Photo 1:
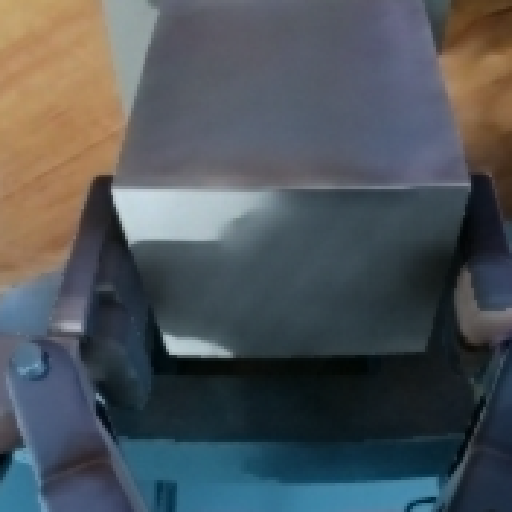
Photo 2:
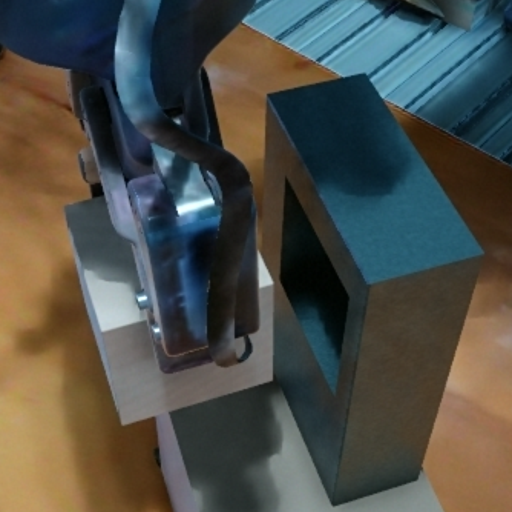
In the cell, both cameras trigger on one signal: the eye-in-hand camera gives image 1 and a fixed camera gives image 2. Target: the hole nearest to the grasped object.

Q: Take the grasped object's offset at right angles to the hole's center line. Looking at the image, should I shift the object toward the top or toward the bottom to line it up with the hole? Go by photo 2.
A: Shift it toward the bottom of the image.
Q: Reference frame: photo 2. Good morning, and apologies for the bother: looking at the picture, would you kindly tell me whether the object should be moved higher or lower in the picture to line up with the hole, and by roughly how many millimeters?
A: Lower, by 11 mm
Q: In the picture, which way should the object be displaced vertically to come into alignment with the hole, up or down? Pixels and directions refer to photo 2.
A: Down
